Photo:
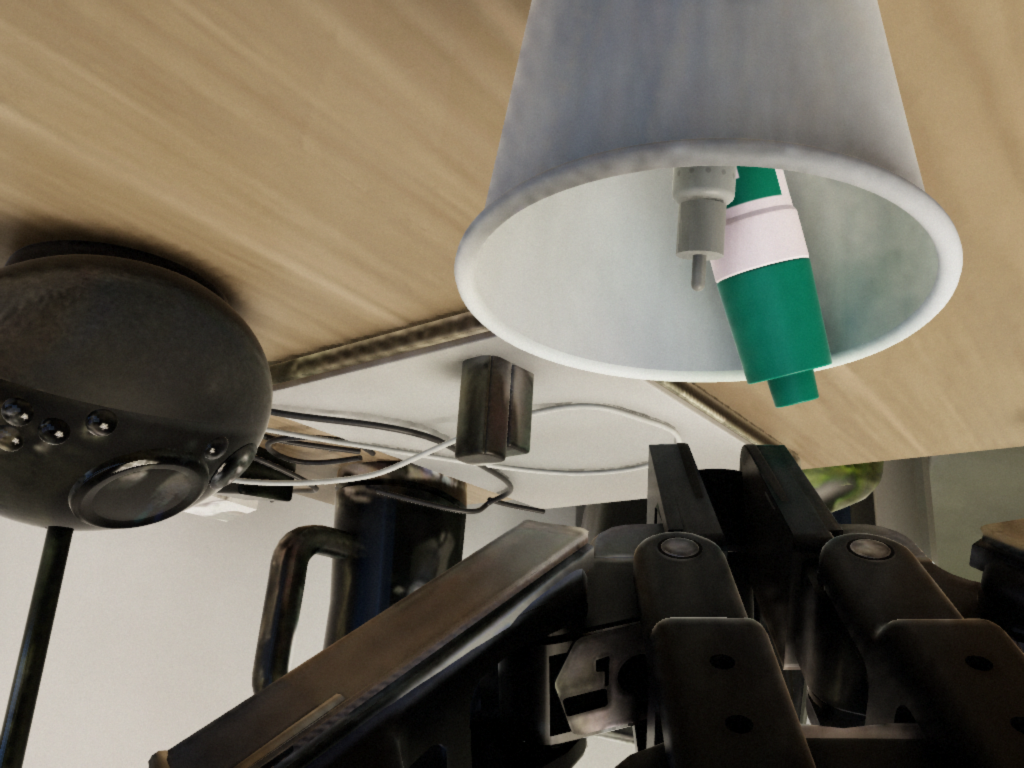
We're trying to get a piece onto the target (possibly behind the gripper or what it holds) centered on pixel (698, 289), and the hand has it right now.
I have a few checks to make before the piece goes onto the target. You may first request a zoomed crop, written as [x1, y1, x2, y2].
[500, 260, 870, 630]
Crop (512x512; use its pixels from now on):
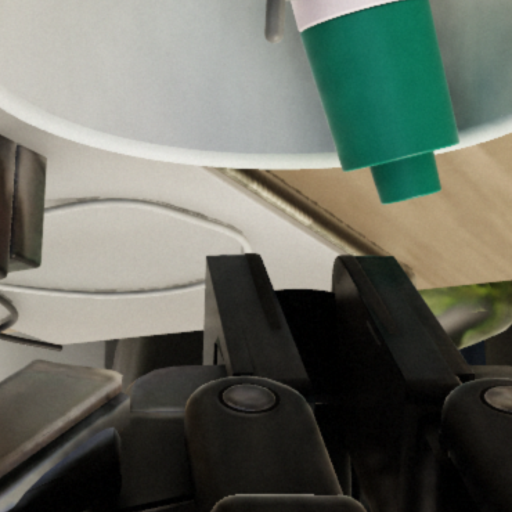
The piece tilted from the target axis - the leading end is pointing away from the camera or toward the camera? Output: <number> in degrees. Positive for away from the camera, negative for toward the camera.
-2
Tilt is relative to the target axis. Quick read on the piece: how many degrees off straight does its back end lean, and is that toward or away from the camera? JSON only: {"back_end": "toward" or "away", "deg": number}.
{"back_end": "away", "deg": 2}
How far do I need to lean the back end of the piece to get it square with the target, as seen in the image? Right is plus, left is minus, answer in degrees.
-2°
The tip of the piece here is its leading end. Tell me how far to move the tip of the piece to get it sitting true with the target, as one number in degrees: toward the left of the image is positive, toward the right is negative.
-2°
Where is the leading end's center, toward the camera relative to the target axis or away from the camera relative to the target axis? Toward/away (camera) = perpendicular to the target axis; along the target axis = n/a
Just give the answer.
away
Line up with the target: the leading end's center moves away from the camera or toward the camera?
toward
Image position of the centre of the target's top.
[274, 41]
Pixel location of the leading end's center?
[291, 299]
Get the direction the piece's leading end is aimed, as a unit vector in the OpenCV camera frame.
[0.01, -0.95, 0.31]
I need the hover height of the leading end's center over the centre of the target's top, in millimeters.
35 mm
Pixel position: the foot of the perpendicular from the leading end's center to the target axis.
[277, 290]
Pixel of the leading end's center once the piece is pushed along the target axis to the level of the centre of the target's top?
[287, 54]
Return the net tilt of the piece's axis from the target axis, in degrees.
3°
